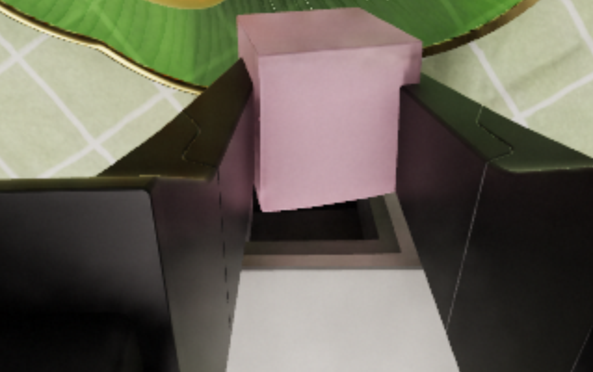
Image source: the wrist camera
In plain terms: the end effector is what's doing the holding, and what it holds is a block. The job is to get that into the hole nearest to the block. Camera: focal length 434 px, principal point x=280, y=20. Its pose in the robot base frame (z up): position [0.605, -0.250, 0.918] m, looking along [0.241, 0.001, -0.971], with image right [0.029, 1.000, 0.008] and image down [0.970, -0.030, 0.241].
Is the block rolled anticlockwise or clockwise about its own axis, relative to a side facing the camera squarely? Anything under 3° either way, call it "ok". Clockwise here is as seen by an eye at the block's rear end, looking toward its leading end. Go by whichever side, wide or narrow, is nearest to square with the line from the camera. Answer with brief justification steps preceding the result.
Across its leading end, its midline runs from x=249, y=167 to x=380, y=151
Square to the camera, that would run from x=250, y=157 to x=385, y=161
So it's rolled about 16° anticlockwise
=> Anticlockwise
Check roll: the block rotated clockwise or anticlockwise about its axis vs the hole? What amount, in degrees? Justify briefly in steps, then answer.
Across its leading end, its midline runs from x=249, y=167 to x=380, y=151
Matched to the hole, that would run from x=249, y=159 to x=384, y=159
So it's rolled about 13° anticlockwise
=> 13° anticlockwise
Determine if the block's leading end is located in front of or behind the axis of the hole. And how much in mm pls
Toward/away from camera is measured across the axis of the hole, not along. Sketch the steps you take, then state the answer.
Leading end at x=316, y=159, hole at x=306, y=194
Gap along the axis ≈ 18.3 mm
Pushed straight in, it lands at x=317, y=223
Its miss has a component of 28.8 px toward the viewer
Scale that way ≈ 2.46 px/mm
Offset = 28.8 / 2.46 = 11.7 mm
=> 11.7 mm in front
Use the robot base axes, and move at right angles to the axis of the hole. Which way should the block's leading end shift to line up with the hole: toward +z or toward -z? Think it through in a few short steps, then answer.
Move to the right ≈ -2.9 mm, along [0.00, 1.00, 0.07]
Move away from the viewer ≈ 11.7 mm, along [0.00, 0.07, -1.00]
z: -2.9 × 0.07 + 11.7 × -1.0 = -11.9 mm
=> -z
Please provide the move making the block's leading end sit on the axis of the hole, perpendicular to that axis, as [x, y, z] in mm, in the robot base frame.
[0.0, -2.1, -11.9]
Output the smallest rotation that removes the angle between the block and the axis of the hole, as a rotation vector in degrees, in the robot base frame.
[0, 0, 1]
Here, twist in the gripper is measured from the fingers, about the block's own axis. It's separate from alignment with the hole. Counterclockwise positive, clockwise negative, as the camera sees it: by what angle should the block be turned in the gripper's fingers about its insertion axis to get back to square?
-9°
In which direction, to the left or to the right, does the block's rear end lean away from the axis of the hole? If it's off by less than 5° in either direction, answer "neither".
neither
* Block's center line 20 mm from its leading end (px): x=317, y=83
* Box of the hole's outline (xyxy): [237, 158, 380, 241]
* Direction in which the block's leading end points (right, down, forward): [0.02, 0.97, 0.24]
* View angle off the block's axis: 58°
